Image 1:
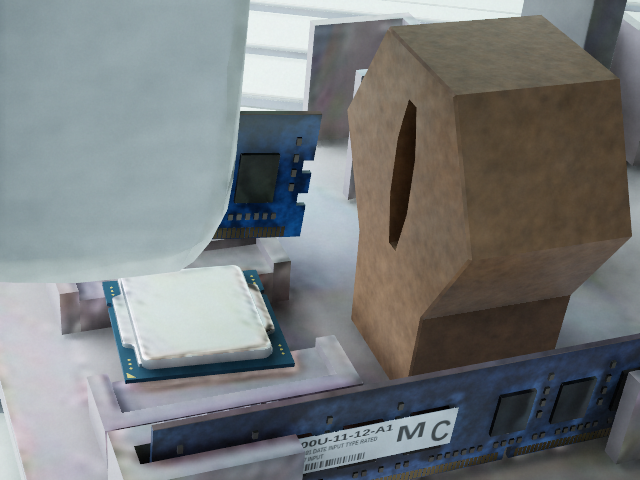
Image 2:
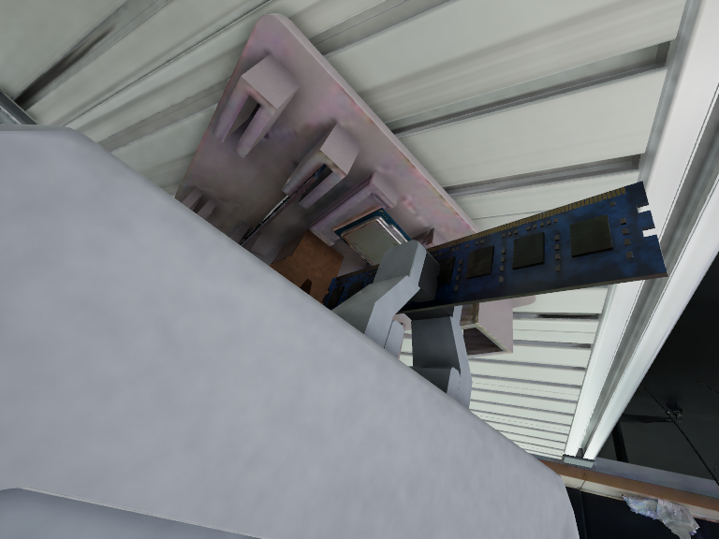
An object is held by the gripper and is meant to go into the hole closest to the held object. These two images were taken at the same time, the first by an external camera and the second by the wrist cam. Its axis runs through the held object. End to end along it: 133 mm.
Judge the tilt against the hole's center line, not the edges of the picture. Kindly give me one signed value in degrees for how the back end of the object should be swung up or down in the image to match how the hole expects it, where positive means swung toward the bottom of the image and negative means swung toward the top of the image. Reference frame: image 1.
+6°
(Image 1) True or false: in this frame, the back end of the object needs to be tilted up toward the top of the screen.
False
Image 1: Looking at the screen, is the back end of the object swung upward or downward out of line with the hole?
upward
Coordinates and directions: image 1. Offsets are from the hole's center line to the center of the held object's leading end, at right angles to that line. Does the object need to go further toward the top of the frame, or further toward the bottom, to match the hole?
Further toward the bottom
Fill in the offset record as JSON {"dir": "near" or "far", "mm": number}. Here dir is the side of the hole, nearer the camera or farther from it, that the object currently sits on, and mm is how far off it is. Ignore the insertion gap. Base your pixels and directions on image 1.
{"dir": "far", "mm": 3.9}
